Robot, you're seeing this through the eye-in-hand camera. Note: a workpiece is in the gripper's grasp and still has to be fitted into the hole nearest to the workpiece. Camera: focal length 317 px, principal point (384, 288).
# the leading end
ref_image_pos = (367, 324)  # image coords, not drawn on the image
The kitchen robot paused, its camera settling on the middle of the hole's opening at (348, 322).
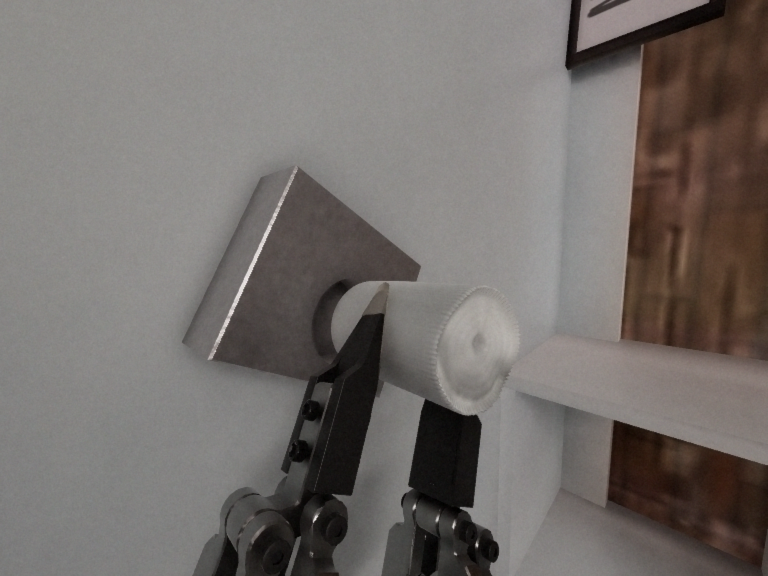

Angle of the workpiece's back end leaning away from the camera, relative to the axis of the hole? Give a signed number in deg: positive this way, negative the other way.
-13

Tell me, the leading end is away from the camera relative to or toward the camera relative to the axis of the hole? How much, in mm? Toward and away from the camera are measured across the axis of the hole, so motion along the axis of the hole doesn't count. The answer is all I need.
Away, 1 mm

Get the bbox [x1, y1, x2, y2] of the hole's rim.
[311, 278, 378, 366]

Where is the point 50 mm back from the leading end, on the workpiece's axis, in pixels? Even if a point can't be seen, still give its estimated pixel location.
(449, 342)

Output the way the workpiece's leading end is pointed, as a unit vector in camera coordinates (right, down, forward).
[-0.56, -0.02, 0.83]

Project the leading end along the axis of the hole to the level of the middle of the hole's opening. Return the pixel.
(350, 320)

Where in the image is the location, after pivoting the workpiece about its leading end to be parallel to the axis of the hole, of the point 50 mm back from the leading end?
(469, 347)
